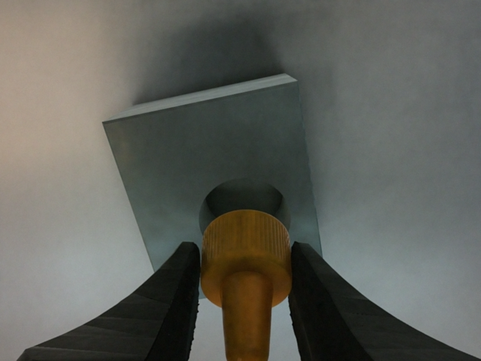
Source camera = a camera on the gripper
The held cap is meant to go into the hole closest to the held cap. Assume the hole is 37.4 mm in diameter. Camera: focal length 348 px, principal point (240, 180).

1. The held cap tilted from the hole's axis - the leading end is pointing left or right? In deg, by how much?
1° right
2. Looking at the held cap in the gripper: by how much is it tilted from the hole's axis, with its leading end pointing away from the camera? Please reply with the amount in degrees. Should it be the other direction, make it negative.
-15
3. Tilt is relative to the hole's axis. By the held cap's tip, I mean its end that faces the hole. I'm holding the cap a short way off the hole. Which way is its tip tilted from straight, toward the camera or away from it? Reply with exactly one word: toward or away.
toward
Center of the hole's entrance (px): (244, 220)
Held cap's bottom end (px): (245, 241)
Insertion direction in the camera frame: [0.00, -0.36, 0.93]
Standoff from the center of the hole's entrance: 16 mm
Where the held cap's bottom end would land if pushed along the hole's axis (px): (245, 220)
